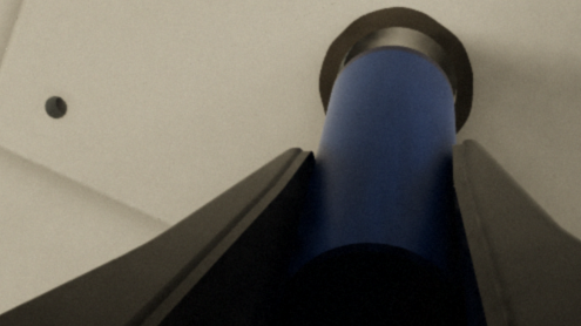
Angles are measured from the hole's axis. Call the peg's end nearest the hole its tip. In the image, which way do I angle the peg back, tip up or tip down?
Tip down
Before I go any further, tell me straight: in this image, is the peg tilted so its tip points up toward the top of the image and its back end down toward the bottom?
Yes
